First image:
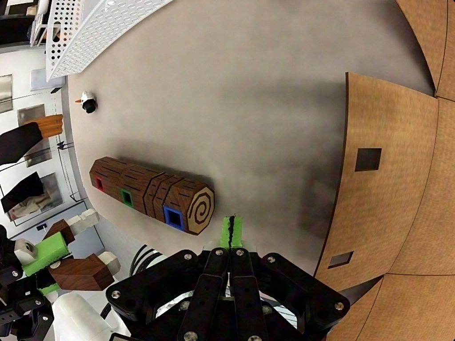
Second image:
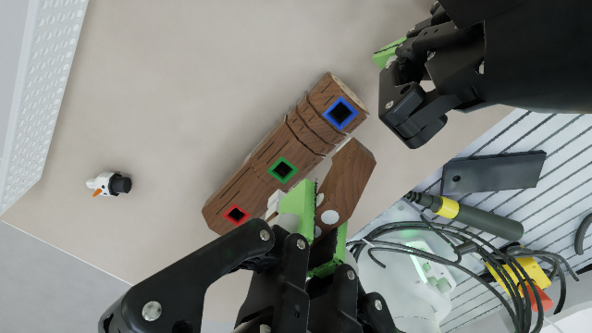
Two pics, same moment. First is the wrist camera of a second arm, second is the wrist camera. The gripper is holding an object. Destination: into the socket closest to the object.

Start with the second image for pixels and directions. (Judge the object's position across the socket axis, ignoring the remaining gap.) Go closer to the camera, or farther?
Farther.
